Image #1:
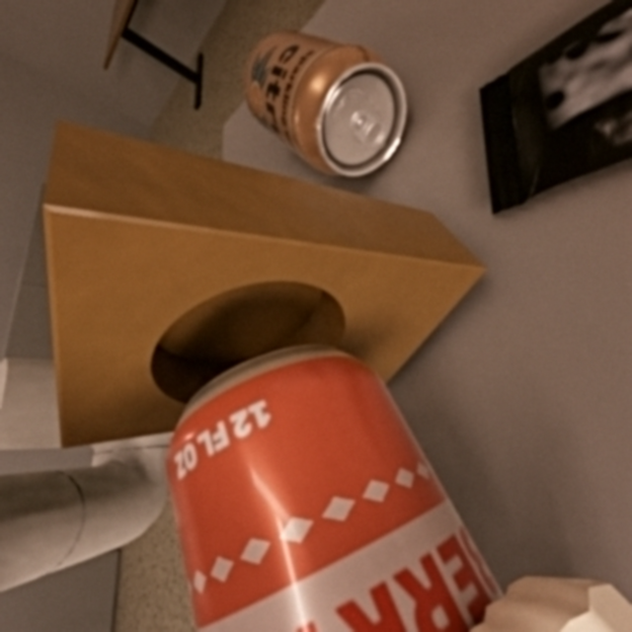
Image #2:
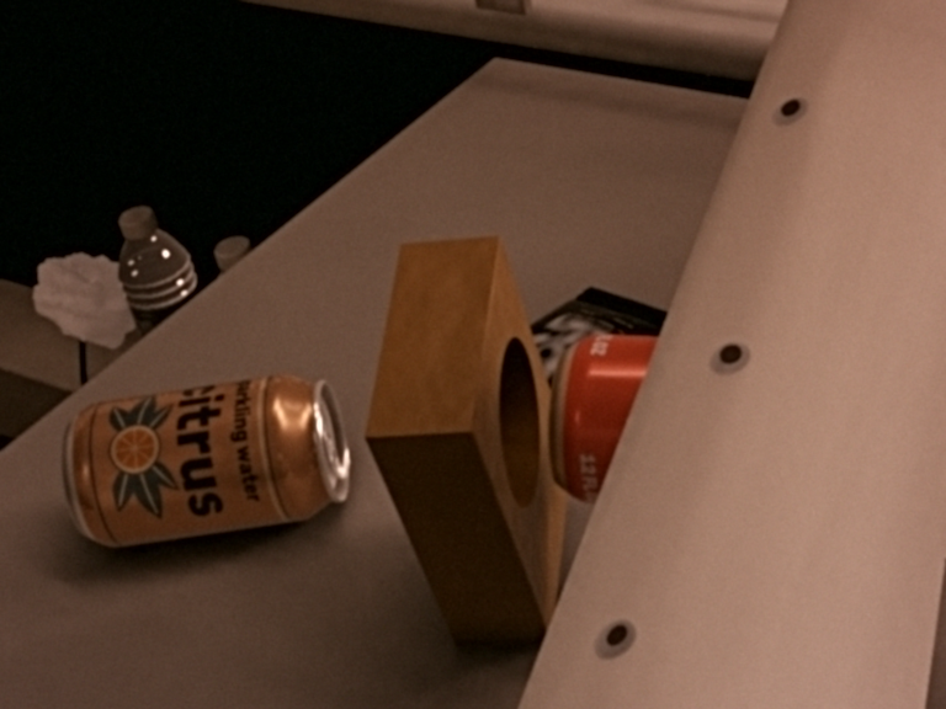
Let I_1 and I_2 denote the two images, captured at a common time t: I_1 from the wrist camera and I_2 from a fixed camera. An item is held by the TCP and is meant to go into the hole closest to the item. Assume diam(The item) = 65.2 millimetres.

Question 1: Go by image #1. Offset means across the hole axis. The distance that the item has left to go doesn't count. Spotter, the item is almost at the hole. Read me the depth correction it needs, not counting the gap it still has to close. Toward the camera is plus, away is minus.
-1 mm

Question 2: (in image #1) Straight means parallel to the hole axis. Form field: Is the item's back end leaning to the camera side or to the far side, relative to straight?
The back end leans 6° to the far side.

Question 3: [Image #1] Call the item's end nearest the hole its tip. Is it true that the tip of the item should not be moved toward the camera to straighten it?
Yes

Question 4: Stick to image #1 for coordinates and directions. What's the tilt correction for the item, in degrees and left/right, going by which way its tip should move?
2° right

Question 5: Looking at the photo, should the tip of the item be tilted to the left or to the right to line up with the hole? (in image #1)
To the right.
